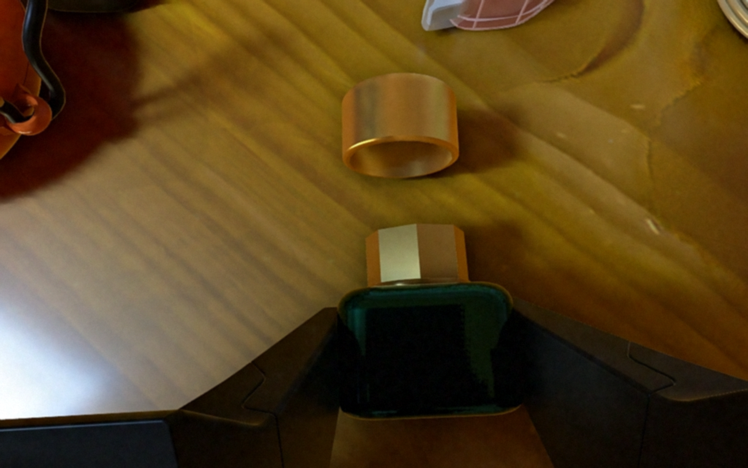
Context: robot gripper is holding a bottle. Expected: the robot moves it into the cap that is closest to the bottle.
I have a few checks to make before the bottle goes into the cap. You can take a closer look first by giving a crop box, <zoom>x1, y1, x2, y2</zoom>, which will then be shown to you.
<zoom>200, 28, 640, 468</zoom>
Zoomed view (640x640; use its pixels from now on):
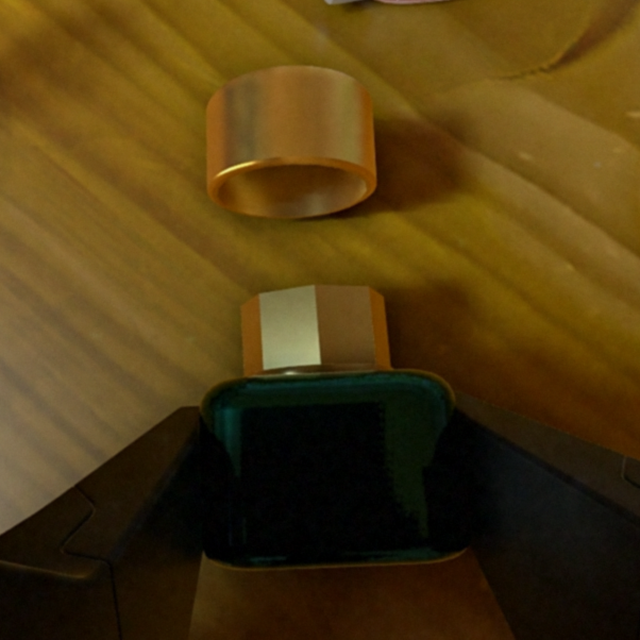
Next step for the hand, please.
Tilt the bottle's rear end 3° away from the camera, pivoting on its leading end. Move the bottle 3.0 mm left and 2.9 mm towards the camera. Then push it straight in.
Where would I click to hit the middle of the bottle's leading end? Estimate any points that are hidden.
(311, 299)
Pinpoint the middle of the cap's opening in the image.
(291, 193)
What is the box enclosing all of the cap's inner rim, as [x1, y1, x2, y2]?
[217, 165, 365, 216]
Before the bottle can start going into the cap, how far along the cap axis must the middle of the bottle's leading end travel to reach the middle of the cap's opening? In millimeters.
19.1 mm
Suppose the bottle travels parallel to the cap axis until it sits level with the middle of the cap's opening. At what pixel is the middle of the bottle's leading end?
(307, 198)
